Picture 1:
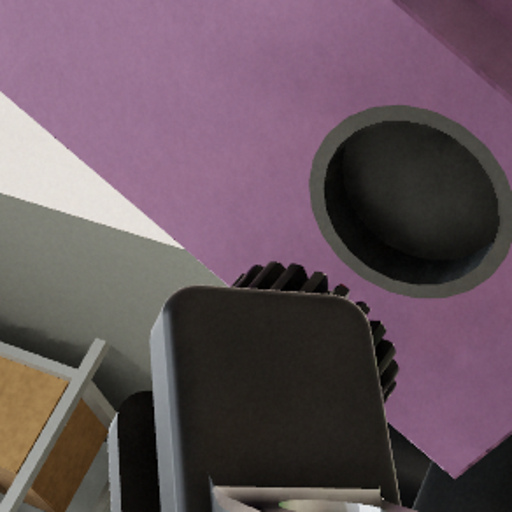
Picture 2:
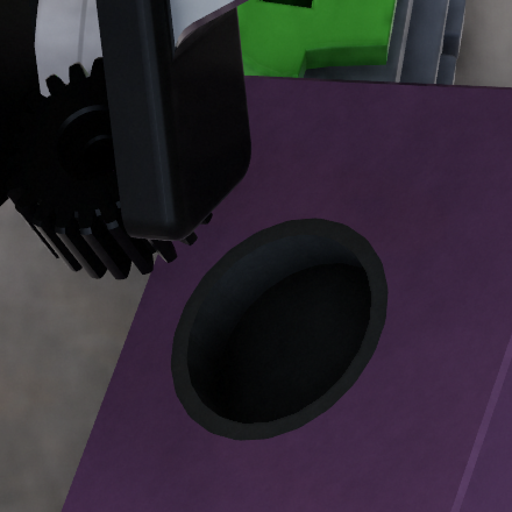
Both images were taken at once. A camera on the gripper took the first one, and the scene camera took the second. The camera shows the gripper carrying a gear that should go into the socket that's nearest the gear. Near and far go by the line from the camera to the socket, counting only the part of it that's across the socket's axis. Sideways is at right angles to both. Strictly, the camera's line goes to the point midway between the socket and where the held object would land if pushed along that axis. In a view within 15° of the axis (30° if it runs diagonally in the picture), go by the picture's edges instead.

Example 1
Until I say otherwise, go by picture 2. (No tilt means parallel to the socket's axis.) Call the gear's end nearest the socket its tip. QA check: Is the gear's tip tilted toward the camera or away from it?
The tip is tilted 11° away from the camera.

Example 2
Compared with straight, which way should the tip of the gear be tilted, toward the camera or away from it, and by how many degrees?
Toward the camera, 11°
